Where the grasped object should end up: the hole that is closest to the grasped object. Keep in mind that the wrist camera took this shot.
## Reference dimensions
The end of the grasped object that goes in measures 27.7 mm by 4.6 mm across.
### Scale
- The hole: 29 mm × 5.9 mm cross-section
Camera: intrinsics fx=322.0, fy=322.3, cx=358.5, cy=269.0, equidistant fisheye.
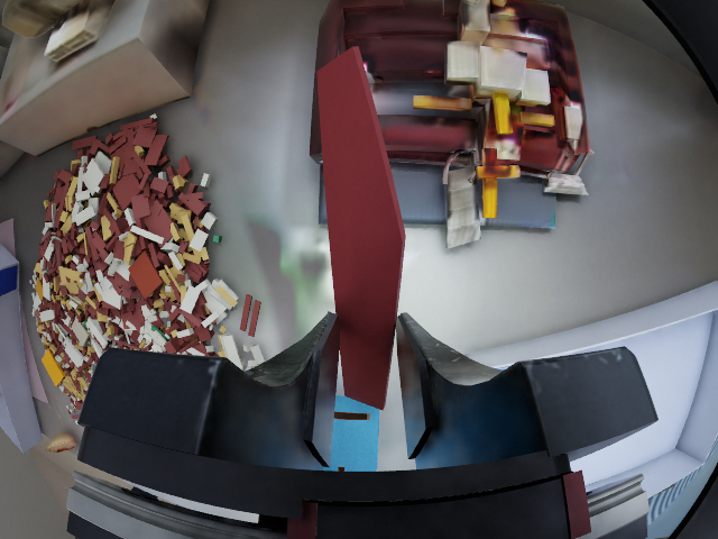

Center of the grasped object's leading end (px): x=364, y=401
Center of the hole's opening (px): x=347, y=416
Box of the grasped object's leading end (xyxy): [344, 391, 385, 410]
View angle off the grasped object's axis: 26°
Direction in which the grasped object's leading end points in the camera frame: [0.02, 0.76, 0.65]
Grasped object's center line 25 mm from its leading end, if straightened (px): x=364, y=378
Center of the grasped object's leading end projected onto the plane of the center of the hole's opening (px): x=364, y=421
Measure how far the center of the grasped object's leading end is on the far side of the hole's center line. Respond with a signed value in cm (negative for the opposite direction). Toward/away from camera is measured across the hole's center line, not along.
-0.49
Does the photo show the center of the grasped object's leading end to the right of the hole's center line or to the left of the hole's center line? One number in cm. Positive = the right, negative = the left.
1.25
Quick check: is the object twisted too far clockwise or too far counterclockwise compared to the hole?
clockwise
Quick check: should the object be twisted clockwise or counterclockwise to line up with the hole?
counterclockwise
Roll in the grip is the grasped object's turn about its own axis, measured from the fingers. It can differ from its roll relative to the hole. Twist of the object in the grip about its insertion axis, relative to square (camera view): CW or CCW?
CW
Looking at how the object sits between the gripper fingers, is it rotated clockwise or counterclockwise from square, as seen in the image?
Clockwise
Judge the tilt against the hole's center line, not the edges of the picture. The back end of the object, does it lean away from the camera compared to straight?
No
